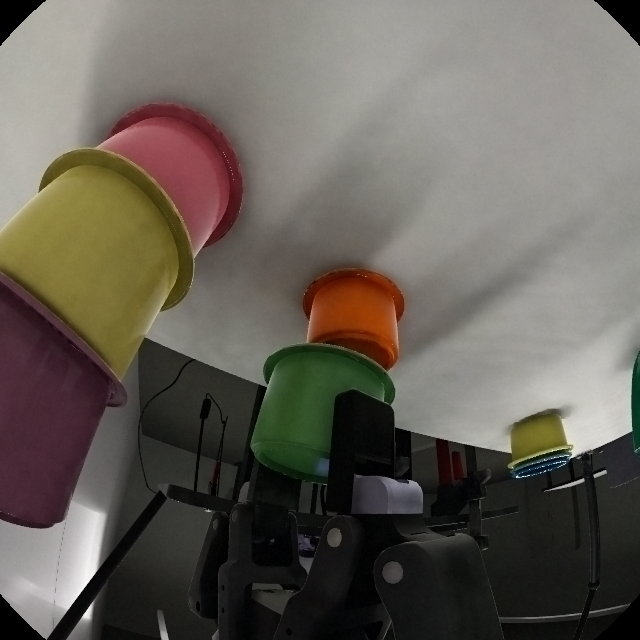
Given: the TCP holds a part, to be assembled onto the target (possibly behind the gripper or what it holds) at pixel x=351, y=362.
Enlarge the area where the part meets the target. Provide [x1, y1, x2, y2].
[180, 310, 390, 520]
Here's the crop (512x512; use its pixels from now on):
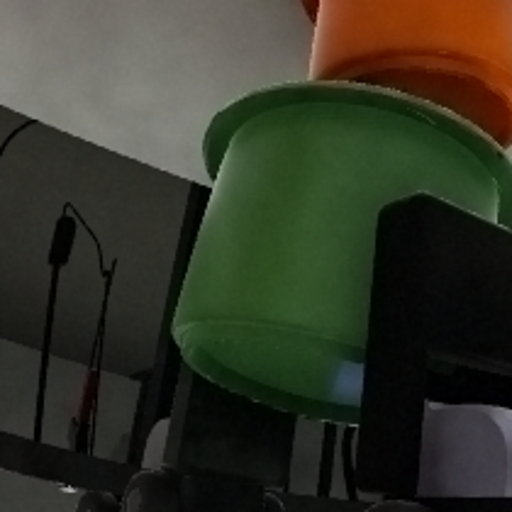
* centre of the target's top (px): [419, 127]
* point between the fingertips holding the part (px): [345, 246]
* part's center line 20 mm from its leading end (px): [336, 289]
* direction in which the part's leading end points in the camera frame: [0.21, -0.70, 0.69]
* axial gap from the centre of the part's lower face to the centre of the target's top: 12.2 mm
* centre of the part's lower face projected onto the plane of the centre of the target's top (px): [367, 122]
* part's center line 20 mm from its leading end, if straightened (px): [351, 295]
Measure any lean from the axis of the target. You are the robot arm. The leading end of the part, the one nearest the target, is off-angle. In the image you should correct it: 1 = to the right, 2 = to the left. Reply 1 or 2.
2
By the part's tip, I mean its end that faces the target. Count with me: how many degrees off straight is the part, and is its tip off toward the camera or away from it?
5.2 degrees, away from the camera.
